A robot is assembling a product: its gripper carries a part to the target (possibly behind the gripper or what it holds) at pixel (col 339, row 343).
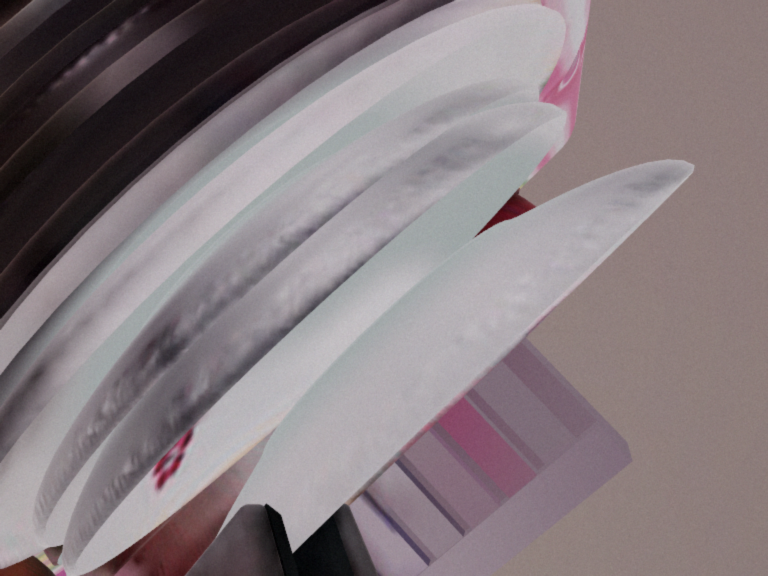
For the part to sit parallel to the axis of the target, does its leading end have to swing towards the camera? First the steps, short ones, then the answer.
If it were straight, the part would be seen about 88° from end-on
It's seen about 83° from end-on
Its tail end leans 88 - 83 = 5° towards the camera, so its leading end points away from the camera
=> yes
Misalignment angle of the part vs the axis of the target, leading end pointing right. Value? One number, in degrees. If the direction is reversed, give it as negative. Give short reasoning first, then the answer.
Leading end at (393, 342)
20 mm back along its center line: (448, 400)
If it were straight, that would be at (448, 400)
The difference has a component of 0.1 px left
At about 4.01 px/mm, that's 0.1 / 4.01 = 0.0 mm
Its tail end leans asin(0.0 / 20) = 0° that way
=> 0
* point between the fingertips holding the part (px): (266, 544)
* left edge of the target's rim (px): (114, 554)
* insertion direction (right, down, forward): [-0.69, -0.72, 0.10]
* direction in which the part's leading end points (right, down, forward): [-0.68, -0.71, 0.19]
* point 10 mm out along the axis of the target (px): (366, 372)
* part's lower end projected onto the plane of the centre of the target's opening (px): (368, 316)
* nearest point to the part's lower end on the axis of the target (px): (363, 370)
